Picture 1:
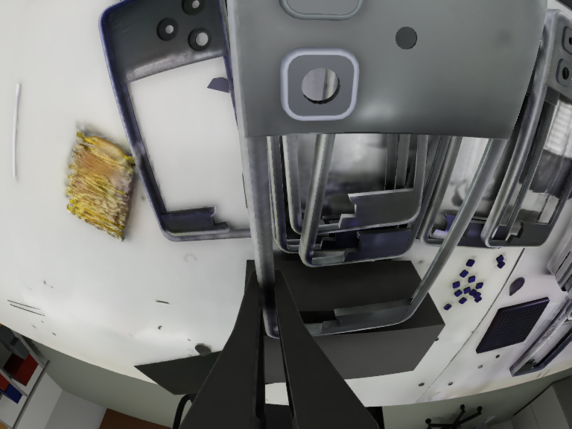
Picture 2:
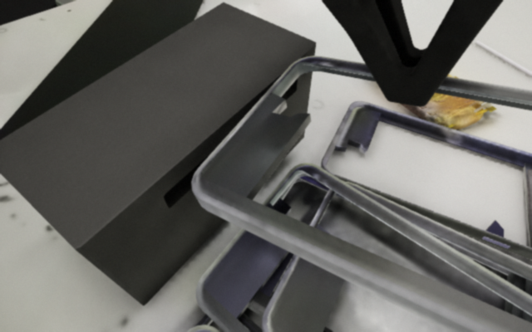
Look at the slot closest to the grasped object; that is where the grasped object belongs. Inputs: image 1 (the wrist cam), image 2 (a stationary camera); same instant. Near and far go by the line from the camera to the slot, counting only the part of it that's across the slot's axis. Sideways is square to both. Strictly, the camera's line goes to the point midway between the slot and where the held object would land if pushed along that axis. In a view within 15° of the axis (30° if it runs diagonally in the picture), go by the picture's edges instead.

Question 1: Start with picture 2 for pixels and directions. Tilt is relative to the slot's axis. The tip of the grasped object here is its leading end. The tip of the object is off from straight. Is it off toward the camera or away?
away
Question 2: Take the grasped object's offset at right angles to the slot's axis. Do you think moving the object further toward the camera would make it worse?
Yes
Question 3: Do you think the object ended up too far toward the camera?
Yes
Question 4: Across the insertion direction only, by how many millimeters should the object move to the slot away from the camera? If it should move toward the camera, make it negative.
+9 mm
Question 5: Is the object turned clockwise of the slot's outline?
No.
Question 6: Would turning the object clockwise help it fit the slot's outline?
Yes.
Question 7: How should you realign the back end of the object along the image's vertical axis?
Tilt it down
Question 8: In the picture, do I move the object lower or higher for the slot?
Move it lower in the picture.
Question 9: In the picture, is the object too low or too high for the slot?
It's too high in the picture.
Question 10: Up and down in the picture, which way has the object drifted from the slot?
Up
